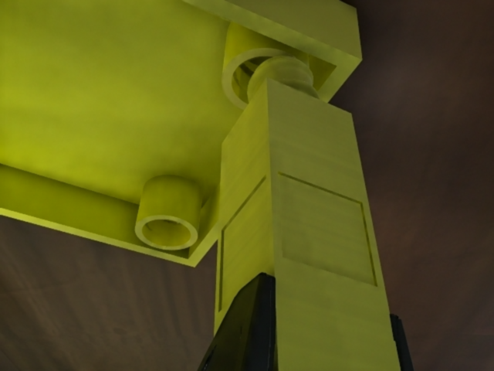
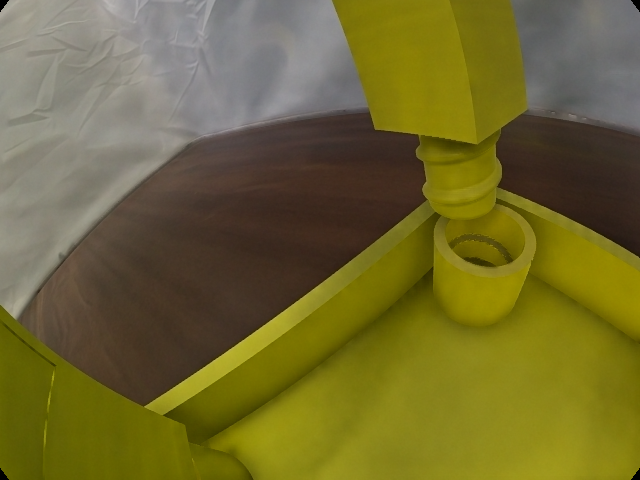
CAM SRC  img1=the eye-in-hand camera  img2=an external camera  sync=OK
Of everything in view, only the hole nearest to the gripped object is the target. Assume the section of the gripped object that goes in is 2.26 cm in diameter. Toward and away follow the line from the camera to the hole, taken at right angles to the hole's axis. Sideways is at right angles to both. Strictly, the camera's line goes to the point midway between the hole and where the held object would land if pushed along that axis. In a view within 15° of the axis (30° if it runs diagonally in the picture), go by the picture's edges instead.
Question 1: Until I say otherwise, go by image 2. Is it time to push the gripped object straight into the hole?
No. Tilt the gripped object's tail end 4.2° to the right and 2.9° nearer to the camera, pivoting on its leading end. Move the gripped object 8.0 mm to the right and 5.9 mm nearer to the camera. Then guide it straight in.
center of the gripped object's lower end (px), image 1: [282, 79]
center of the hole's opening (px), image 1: [265, 83]
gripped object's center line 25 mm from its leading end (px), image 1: [285, 128]
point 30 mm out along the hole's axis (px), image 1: [262, 144]
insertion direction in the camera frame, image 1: [0.05, -0.78, 0.62]
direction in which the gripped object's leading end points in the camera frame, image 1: [0.00, -0.74, 0.68]
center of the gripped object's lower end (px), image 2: [462, 200]
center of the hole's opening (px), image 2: [485, 234]
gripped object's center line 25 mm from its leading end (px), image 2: [454, 117]
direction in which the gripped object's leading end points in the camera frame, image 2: [0.33, 0.76, 0.56]
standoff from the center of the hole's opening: 7.0 mm
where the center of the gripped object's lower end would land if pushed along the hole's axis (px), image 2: [461, 218]
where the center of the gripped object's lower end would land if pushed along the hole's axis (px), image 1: [282, 66]
